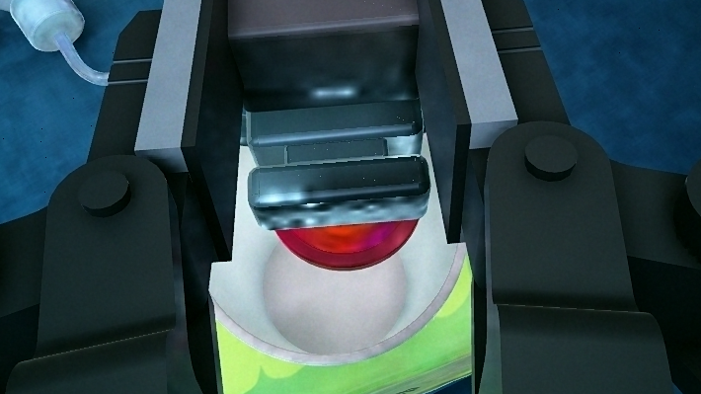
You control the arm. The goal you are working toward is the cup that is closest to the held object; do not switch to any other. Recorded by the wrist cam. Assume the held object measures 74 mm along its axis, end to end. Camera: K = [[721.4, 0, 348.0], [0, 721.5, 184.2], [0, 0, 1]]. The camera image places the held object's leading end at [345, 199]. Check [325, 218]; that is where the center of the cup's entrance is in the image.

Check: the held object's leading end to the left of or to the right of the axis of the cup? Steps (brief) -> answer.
Lower end at [345, 199], cup at [325, 218]
Gap along the axis ≈ 13.5 mm
Pushed straight in, it lands at [347, 215]
Its miss has a component of 21.9 px right
Scale that way ≈ 3.88 px/mm
Offset = 21.9 / 3.88 = 5.6 mm
Answer: Right

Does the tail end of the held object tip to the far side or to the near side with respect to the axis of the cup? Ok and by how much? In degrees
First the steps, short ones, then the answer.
If it were straight, the held object would be seen about 19° from end-on
It's seen about 22° from end-on
Its tail end leans 22 - 19 = 3° to the far side, so its lower end points to the near side
Answer: 3 degrees to the far side
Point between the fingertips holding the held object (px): [324, 39]
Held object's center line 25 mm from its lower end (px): [339, 155]
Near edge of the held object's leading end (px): [357, 271]
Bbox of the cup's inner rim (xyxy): [193, 99, 458, 353]
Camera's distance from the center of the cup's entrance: 18.6 cm
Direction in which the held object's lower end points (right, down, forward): [0.04, 0.38, 0.92]
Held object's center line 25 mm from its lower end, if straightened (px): [341, 160]
